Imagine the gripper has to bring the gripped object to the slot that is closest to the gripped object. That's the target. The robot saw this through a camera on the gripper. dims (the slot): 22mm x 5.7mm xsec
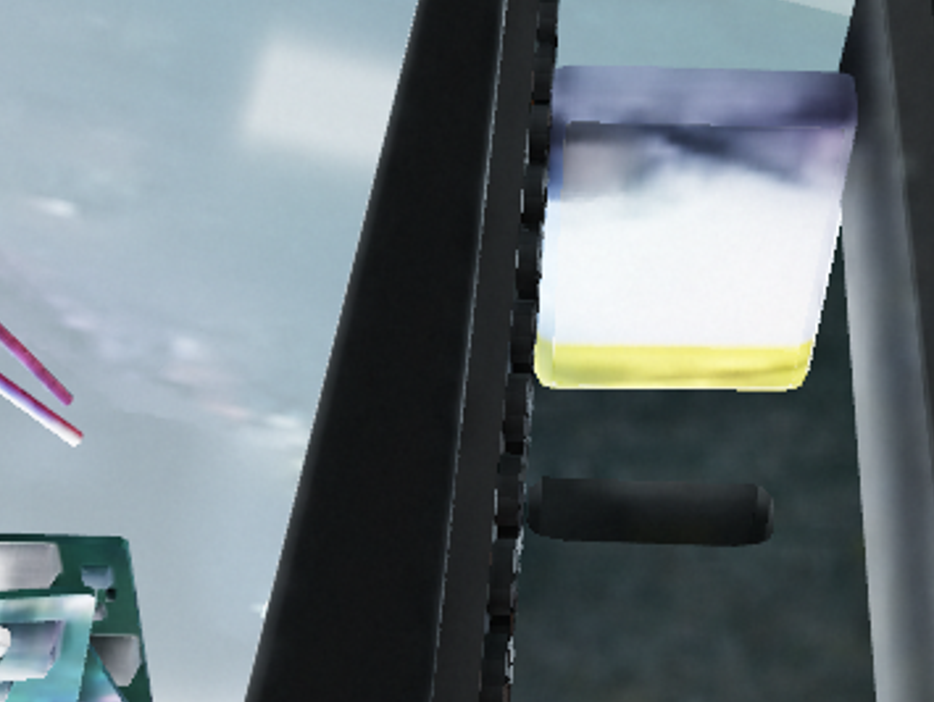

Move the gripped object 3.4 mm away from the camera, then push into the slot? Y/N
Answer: Yes. It's already straight, so go ahead.
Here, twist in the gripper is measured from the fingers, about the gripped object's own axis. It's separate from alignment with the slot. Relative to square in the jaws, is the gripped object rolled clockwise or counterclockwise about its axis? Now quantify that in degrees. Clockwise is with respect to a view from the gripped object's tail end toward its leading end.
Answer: 1° counterclockwise
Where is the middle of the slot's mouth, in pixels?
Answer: (651, 511)
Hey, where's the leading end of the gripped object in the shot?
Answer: (670, 369)
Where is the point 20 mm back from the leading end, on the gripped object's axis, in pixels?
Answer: (690, 208)
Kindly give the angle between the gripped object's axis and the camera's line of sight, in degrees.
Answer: 32
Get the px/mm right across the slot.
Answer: 11.3
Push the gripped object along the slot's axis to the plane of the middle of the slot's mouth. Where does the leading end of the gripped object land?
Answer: (644, 549)
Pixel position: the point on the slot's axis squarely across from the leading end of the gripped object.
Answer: (676, 332)
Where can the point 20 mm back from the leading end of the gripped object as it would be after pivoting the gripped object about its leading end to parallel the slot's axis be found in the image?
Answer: (694, 201)
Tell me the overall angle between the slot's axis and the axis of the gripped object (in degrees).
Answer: 2
